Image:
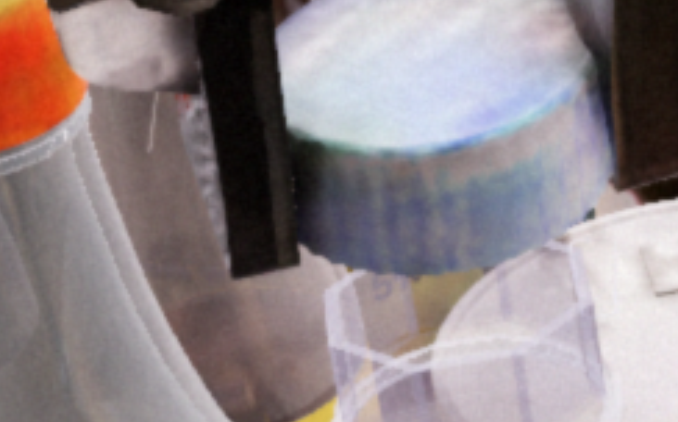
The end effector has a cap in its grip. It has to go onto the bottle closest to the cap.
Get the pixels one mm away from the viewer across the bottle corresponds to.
5.1
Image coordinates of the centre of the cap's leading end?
[439, 174]
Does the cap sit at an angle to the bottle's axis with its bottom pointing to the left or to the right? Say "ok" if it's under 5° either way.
ok
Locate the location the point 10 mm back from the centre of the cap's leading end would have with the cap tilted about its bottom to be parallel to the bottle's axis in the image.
[425, 82]
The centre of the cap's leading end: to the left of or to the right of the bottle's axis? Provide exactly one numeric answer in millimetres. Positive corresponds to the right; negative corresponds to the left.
+0.3
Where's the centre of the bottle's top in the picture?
[455, 296]
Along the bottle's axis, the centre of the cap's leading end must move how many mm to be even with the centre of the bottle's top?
13.8 mm
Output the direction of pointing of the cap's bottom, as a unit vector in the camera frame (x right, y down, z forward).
[0.20, 0.74, 0.64]
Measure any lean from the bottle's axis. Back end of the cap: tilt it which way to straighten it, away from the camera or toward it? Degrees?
Away from the camera, 7°
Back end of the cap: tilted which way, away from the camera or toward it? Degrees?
Toward the camera, 7°
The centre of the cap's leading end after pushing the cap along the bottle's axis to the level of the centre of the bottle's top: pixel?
[459, 296]
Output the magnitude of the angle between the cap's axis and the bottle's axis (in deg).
7
